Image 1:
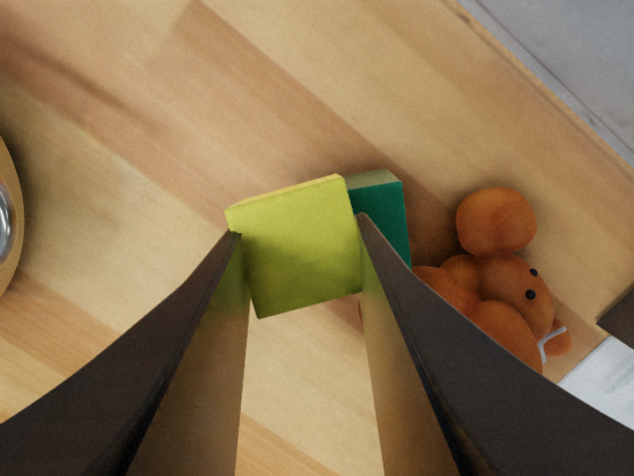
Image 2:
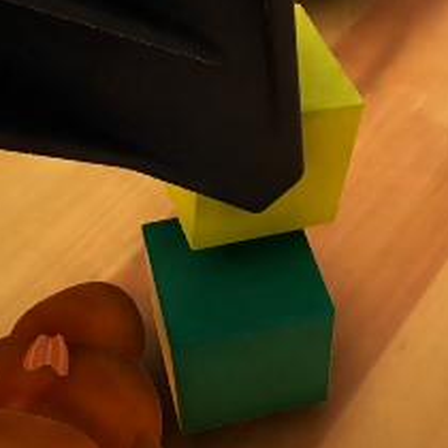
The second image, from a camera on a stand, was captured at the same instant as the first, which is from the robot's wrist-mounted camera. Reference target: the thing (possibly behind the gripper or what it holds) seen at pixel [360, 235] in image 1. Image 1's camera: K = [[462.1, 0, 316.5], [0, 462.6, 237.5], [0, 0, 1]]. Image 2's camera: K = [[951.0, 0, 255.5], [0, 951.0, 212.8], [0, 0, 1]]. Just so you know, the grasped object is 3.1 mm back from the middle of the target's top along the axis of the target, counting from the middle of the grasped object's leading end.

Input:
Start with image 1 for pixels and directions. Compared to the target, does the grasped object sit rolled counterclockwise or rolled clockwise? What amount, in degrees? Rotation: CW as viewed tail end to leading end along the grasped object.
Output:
counterclockwise, 6°
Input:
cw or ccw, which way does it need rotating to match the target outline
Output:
cw
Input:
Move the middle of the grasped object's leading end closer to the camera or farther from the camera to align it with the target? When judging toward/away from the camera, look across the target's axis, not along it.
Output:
farther
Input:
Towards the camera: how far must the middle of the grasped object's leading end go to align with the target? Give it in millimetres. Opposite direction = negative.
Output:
-5
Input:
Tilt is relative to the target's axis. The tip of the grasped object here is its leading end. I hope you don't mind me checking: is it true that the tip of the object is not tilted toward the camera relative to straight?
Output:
Yes
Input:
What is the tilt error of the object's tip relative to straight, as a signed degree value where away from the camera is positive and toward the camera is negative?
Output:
+7°
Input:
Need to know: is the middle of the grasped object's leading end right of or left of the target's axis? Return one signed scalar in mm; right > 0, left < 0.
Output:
-17
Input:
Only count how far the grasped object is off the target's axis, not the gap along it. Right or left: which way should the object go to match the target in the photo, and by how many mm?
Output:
Right, 17 mm
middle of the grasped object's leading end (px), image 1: [302, 231]
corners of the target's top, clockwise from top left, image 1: [305, 197], [402, 180], [413, 272], [321, 287]
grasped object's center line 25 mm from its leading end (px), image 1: [299, 247]
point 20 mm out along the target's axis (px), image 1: [368, 256]
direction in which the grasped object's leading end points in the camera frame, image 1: [0.00, -0.16, 0.99]
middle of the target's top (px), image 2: [234, 265]
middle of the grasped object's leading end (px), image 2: [238, 182]
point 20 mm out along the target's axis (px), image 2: [231, 188]
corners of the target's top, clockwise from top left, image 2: [139, 222], [290, 193], [337, 311], [169, 348]
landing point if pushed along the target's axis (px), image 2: [238, 193]
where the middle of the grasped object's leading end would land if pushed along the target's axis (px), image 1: [302, 229]
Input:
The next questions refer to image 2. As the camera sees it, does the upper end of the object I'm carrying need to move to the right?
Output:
No
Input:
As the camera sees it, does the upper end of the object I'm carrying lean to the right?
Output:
Yes
